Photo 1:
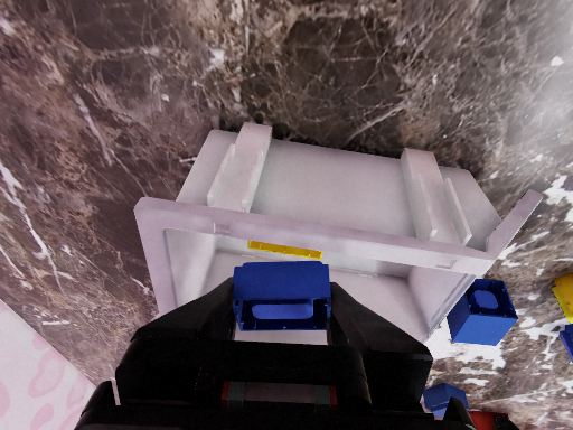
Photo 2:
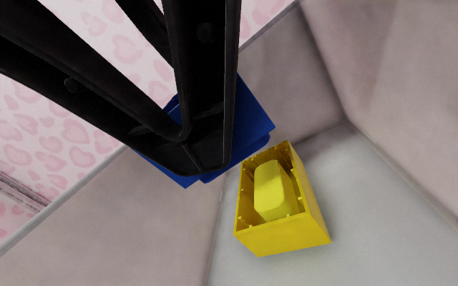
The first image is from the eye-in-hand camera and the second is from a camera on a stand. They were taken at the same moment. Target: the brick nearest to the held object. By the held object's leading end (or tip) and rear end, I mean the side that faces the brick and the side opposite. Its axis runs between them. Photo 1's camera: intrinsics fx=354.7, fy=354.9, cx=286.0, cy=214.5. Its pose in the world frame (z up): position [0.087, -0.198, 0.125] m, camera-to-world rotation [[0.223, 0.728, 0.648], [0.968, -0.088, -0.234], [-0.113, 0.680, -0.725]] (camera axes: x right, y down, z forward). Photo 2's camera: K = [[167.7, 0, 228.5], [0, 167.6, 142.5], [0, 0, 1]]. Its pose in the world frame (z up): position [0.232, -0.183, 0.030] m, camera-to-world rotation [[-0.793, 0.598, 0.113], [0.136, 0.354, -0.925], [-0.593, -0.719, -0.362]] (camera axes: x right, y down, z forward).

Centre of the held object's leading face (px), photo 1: [283, 276]
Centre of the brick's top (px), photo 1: [286, 237]
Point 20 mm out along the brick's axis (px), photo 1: [282, 263]
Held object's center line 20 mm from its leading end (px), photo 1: [282, 308]
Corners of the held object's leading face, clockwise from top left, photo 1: [241, 261], [323, 259], [323, 289], [248, 290]
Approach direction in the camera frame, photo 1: [0.11, -0.68, 0.72]
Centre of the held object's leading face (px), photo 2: [230, 133]
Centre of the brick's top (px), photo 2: [264, 179]
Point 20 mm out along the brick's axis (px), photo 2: [241, 150]
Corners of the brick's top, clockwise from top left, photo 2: [240, 161], [287, 138], [311, 214], [232, 236]
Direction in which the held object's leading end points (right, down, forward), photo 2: [0.62, 0.66, 0.43]
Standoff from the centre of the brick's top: 30 mm
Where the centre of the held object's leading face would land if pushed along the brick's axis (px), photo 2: [267, 180]
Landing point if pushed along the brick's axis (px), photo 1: [289, 236]

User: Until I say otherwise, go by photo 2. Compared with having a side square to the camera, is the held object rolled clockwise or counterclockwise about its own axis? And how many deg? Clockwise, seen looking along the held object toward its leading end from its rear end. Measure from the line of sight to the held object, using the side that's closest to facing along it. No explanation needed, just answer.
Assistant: Clockwise, 14.4 deg

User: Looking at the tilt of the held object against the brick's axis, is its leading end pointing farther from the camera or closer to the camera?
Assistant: Farther

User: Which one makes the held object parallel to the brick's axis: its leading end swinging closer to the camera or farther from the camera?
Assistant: Closer

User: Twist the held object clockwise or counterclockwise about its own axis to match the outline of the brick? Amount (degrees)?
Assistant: Clockwise, 10.4 deg

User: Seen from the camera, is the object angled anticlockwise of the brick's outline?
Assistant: Yes

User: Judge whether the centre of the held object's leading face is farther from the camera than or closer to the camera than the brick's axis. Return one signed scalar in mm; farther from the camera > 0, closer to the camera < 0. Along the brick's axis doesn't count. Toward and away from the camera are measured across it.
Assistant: -2

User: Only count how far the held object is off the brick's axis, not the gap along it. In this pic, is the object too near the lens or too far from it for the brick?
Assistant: Too near

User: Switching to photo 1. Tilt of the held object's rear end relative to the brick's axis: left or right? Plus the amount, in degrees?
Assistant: Right, 5.1 deg

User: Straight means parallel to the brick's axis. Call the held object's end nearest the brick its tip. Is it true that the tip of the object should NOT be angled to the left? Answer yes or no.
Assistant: yes
